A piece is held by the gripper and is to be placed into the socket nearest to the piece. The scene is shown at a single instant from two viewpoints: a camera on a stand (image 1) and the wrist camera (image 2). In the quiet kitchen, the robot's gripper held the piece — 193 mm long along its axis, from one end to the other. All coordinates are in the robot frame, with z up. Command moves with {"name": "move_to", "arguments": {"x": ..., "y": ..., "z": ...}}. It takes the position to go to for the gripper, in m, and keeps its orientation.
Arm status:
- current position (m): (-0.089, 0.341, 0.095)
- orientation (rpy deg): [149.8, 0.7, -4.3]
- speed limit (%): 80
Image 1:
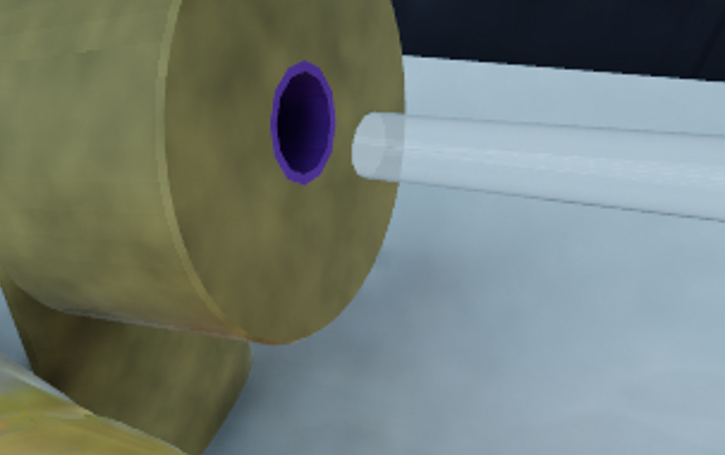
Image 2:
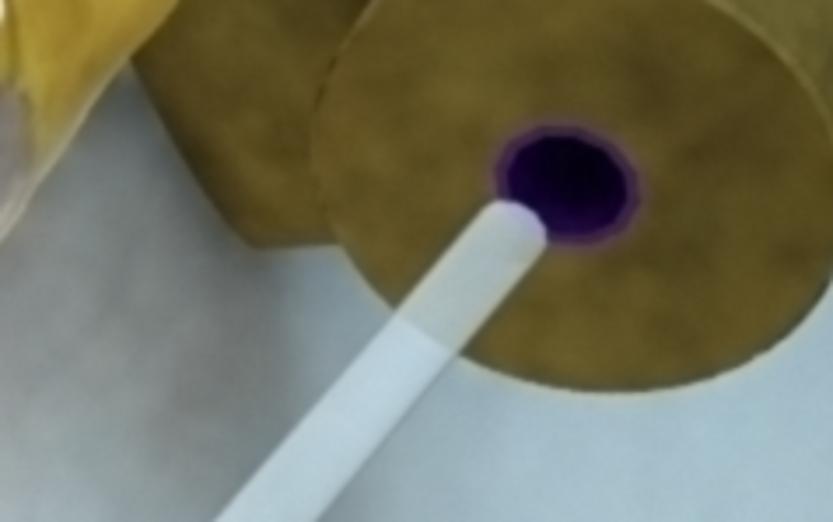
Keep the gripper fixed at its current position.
{"name": "move_to", "arguments": {"x": -0.089, "y": 0.341, "z": 0.095}}

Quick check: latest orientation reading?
[149.8, 0.7, -4.3]
